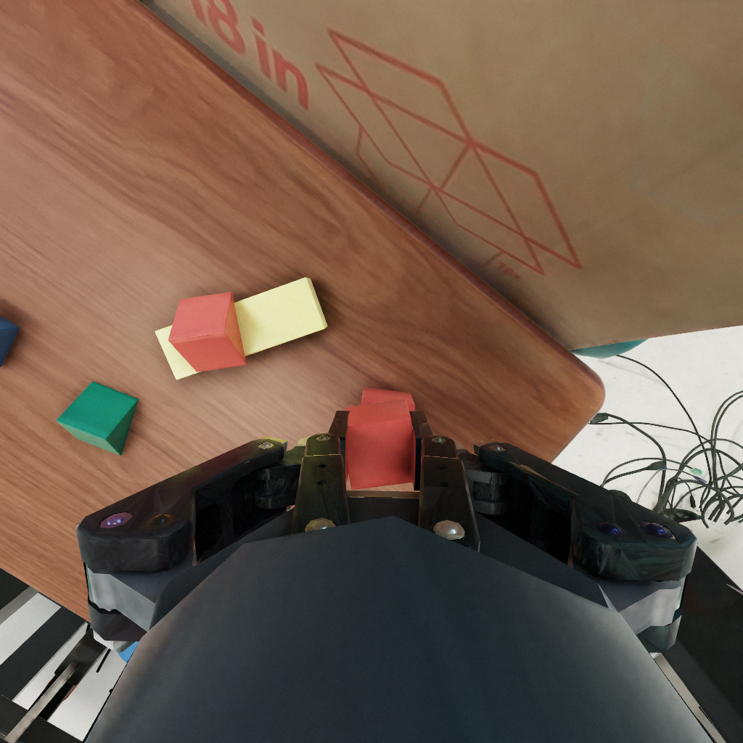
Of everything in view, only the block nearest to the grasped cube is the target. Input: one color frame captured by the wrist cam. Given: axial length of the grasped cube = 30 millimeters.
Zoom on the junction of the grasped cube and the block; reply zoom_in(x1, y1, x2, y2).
zoom_in(330, 360, 470, 500)
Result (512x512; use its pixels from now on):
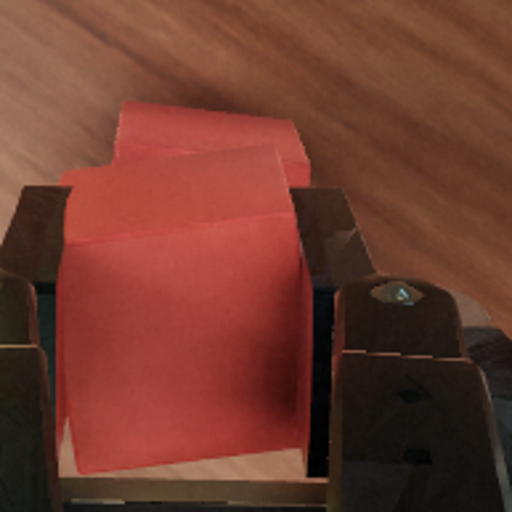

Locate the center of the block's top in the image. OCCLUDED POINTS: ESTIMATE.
(200, 252)

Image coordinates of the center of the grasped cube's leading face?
(183, 256)

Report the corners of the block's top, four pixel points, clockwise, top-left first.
(113, 140), (313, 165), (284, 360), (89, 336)

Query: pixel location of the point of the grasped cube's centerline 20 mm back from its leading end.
(184, 314)

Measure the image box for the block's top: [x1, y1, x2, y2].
[89, 140, 313, 360]

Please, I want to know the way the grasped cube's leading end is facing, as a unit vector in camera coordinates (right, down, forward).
[0.01, -0.19, 0.98]

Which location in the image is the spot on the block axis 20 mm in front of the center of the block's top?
(203, 303)

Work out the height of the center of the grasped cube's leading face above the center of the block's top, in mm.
10.9

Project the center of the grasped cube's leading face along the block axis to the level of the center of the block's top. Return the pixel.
(182, 231)

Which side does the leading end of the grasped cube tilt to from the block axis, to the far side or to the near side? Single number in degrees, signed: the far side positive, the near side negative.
-1

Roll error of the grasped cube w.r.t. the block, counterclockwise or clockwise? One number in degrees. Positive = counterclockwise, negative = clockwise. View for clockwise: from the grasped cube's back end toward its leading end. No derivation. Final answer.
15

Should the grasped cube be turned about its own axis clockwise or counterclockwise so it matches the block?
Clockwise

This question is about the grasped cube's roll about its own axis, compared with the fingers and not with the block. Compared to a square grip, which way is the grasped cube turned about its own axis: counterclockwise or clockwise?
Counterclockwise

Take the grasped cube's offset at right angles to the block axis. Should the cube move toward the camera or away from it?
away

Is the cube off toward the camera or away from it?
toward
